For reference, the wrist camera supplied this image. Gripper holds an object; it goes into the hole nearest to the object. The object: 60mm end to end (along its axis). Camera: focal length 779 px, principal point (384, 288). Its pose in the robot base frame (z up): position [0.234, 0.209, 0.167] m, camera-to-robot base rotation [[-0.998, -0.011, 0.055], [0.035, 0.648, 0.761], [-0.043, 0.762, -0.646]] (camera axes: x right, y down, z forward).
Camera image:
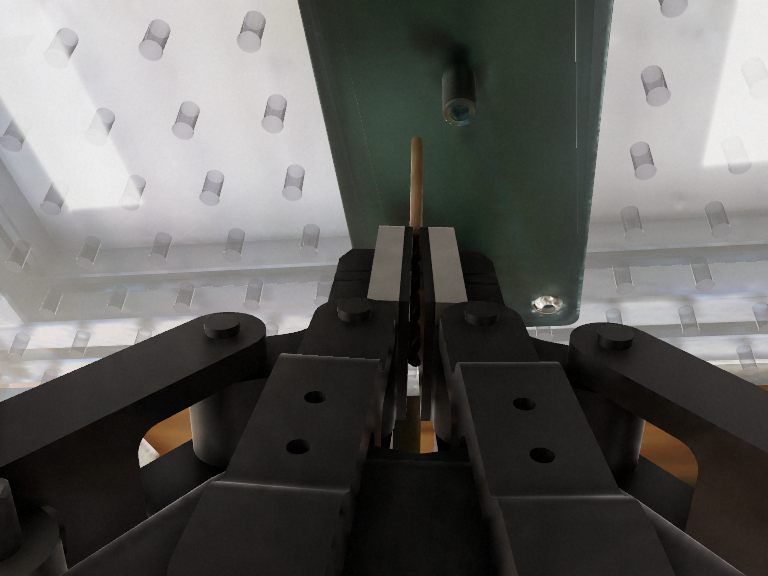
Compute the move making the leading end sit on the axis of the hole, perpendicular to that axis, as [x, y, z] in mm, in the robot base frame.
[-9.7, 1.7, 0.0]
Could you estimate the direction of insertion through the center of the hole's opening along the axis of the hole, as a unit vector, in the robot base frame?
[0.00, 0.00, -1.00]
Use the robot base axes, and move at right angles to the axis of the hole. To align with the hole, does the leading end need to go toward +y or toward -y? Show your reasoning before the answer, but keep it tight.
Move to the right ≈ 9.7 mm, along [-1.00, -0.02, 0.00]
Move further from the camera ≈ 1.9 mm, along [-0.02, 1.00, 0.00]
y: 9.7 × -0.02 + 1.9 × 1.0 = 1.7 mm
Final answer: +y
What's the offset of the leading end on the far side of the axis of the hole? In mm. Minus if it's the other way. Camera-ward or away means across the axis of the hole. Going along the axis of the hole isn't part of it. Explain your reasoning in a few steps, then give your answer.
Leading end at (417, 140), hole at (460, 113)
Gap along the axis ≈ 11.9 mm
Pushed straight in, it lands at (418, 107)
Its miss has a component of 6.9 px nearer to the camera
Scale that way ≈ 3.55 px/mm
Offset = 6.9 / 3.55 = 1.9 mm
Final answer: -1.9
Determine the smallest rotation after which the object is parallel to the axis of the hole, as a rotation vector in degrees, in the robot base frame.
[1, 0, 0]
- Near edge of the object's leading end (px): (417, 135)
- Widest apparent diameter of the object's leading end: 11 px
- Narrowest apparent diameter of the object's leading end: 9 px
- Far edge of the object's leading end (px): (417, 144)
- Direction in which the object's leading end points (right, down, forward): [0.04, -0.77, 0.64]
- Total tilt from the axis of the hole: 1°
